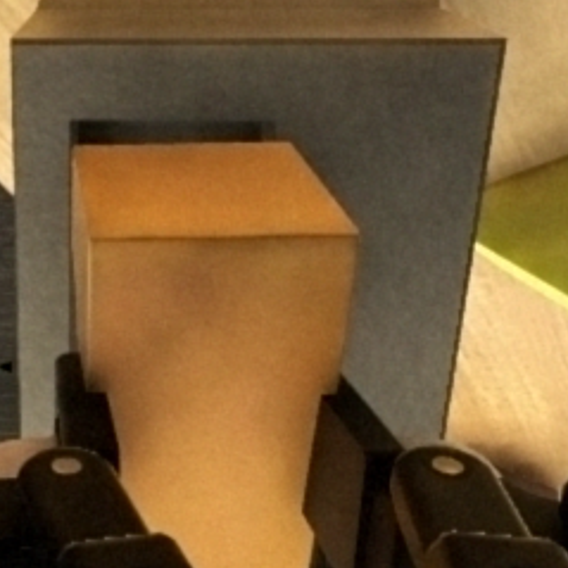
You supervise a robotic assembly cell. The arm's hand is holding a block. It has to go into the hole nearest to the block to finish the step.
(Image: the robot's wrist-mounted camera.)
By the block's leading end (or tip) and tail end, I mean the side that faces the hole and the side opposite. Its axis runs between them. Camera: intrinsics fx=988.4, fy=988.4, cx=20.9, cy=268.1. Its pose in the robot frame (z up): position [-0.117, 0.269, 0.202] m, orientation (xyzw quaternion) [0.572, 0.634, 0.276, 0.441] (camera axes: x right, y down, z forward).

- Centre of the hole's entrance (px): (164, 305)
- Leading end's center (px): (167, 330)
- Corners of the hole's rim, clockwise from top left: (68, 119), (277, 120), (250, 472), (68, 463)
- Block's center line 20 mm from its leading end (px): (185, 390)
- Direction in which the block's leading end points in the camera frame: [-0.02, -0.45, 0.89]
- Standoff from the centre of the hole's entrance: 18 mm
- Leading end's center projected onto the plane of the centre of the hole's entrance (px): (166, 294)
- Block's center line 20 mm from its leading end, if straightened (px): (169, 380)
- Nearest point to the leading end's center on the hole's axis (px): (165, 342)

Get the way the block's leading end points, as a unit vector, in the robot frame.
[0.56, -0.24, -0.79]

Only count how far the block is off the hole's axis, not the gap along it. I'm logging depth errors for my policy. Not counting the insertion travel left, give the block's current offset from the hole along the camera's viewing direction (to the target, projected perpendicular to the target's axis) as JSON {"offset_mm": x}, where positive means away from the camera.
{"offset_mm": -2}

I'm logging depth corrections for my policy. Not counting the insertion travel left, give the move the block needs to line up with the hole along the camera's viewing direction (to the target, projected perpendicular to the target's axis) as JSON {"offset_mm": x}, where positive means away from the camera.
{"offset_mm": 2}

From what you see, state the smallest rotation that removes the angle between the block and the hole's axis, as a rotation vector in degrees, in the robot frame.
[6, -4, 6]

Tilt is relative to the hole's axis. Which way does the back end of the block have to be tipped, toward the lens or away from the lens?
Toward the lens

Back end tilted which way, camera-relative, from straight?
Away from the camera.
